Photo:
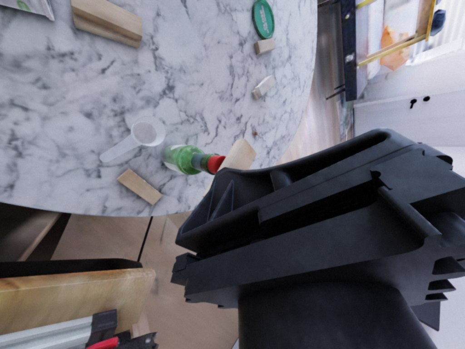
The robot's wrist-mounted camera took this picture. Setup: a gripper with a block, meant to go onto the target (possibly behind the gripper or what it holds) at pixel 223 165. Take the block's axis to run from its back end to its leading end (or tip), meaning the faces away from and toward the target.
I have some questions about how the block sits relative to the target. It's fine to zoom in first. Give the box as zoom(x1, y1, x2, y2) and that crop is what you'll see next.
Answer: zoom(160, 110, 270, 220)
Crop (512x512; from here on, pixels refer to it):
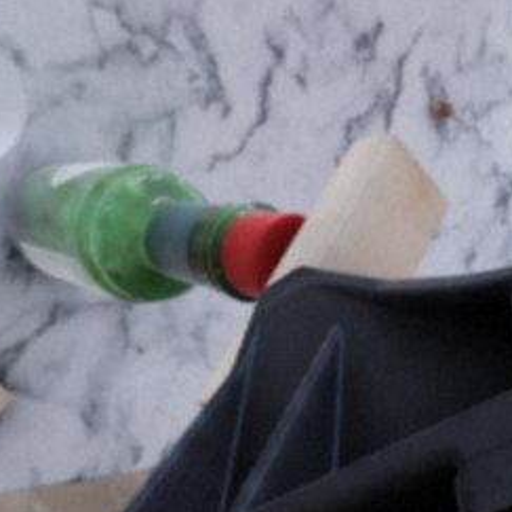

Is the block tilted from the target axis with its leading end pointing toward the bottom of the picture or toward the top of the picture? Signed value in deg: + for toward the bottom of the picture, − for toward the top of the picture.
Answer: 9

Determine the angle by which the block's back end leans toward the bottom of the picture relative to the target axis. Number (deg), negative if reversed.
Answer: -9

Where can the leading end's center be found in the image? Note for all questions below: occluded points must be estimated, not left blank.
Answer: (315, 292)

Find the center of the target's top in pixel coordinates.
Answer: (293, 259)

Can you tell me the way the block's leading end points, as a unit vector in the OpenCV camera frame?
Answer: [-0.65, 0.02, 0.76]

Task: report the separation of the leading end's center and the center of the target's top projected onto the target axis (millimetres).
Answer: 11.9

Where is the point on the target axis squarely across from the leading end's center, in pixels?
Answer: (322, 264)

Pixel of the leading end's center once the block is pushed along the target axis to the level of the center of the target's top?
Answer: (286, 286)
